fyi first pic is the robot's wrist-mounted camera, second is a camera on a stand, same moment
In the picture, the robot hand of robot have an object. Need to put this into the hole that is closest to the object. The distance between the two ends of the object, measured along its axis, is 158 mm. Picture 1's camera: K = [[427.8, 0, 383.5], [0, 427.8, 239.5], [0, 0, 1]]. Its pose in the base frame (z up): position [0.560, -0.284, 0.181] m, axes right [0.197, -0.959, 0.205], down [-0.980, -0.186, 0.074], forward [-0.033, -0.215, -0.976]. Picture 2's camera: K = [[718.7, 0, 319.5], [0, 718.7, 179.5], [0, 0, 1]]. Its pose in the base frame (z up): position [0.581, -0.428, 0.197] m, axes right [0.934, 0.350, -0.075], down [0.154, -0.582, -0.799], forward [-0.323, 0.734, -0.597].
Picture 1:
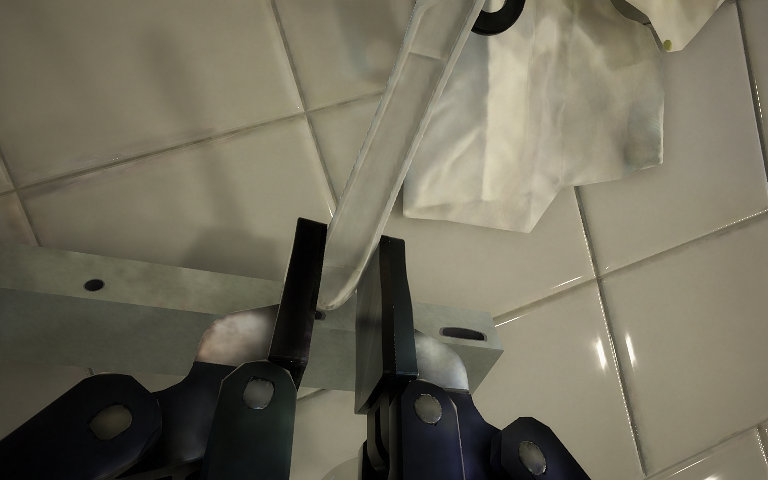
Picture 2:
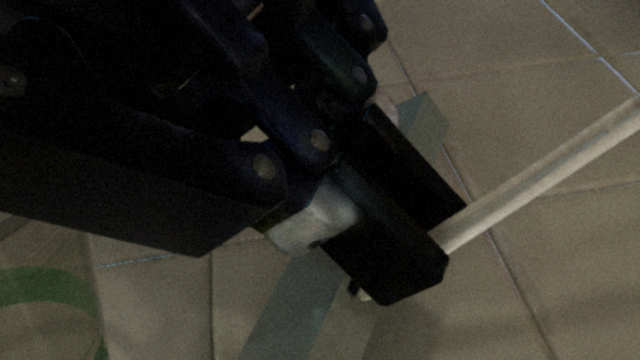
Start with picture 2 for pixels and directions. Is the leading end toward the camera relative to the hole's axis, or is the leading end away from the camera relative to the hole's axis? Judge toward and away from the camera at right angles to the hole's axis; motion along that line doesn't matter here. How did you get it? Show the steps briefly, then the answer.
Picture 2: leading end at (359, 294), hole at (359, 274)
Picture 1: leading end at (325, 307), hole at (296, 311)
Let g be the gap along the axis, d the offset away from picture 2's camera, and s the offset downward in picture 2
s ≈ 5.0 mm
In picture 2 it looks -1.6 mm out along the axis: 0.8 g + 0.6 d - 0.01 s = -1.6
In picture 1 it looks 7.9 mm across the axis (right is positive): -0.87 d + 0.49 s = 7.9
Solving: g = 2.8 mm, d = -6.3 mm
Answer: toward
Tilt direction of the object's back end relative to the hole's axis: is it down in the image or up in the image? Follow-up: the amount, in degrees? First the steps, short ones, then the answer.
Leading end at (359, 294)
50 mm back along its center line: (490, 207)
If it were straight, that would be at (524, 243)
The difference has a component of 44.7 px up in the image
At about 4.43 px/mm, that's 44.7 / 4.43 = 10.1 mm
Its back end leans asin(10.1 / 50) = 12° that way, so its leading end points down in the image
Answer: up, 12°
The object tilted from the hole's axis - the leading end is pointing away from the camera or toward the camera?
away
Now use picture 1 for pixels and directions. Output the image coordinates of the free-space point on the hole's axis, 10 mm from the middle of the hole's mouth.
(302, 288)
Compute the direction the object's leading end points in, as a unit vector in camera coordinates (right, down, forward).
[-0.29, 0.59, 0.76]
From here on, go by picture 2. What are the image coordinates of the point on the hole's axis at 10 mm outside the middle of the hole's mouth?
(387, 265)
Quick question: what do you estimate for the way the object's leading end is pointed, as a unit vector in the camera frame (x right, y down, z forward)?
[-0.55, 0.50, 0.67]
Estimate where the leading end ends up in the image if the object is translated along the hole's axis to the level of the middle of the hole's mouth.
(352, 296)
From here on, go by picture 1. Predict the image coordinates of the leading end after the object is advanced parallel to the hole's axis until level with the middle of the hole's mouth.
(323, 313)
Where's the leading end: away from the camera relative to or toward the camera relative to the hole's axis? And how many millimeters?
away, 1.7 mm
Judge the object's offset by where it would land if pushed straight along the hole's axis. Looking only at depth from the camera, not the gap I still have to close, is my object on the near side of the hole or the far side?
It's on the far side.
